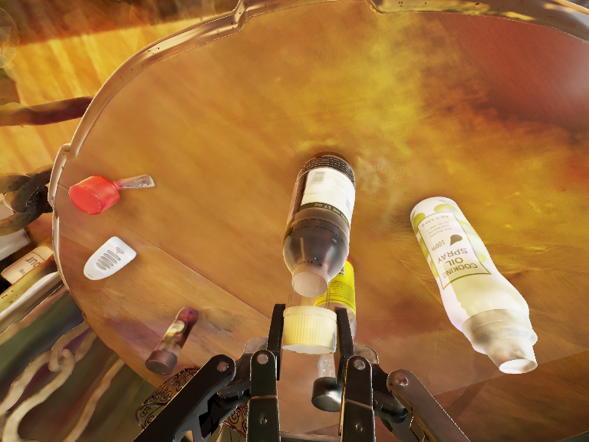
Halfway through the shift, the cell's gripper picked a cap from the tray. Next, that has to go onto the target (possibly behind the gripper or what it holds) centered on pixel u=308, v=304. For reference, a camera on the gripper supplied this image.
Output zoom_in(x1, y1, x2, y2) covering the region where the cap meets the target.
zoom_in(260, 250, 360, 350)
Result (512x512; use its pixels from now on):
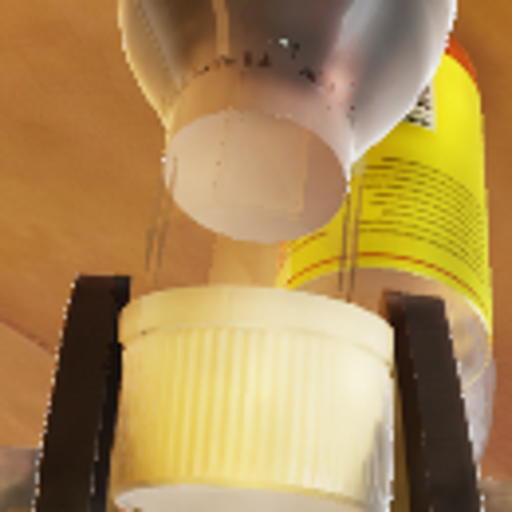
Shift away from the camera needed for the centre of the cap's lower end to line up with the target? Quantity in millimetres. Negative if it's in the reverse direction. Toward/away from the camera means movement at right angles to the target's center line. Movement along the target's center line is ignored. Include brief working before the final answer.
Leading end at (255, 329), target at (247, 276)
Gap along the axis ≈ 8.2 mm
Pushed straight on, it lands at (262, 275)
Its miss has a component of 3.6 px toward the camera
Scale that way ≈ 5.29 px/mm
Offset = 3.6 / 5.29 = 0.7 mm
Final answer: +0.7
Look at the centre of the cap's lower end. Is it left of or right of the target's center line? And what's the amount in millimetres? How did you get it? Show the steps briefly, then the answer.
Leading end at (255, 329), target at (247, 276)
Gap along the axis ≈ 8.2 mm
Pushed straight on, it lands at (262, 275)
Its miss has a component of 14.2 px right
Scale that way ≈ 8.01 px/mm
Offset = 14.2 / 8.01 = 1.8 mm
Final answer: right, 1.8 mm
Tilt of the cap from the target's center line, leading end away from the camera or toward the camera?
toward
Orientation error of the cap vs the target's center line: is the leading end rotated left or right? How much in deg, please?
left, 5 degrees
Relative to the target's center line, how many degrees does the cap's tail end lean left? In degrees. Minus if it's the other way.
-5
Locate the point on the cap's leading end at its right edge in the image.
(395, 341)
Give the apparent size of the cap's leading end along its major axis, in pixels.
274 px
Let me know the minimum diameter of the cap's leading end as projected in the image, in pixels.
80 px
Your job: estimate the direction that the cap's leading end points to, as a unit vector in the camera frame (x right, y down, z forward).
[0.08, -0.82, 0.57]
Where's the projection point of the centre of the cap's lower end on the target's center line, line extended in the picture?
(240, 330)
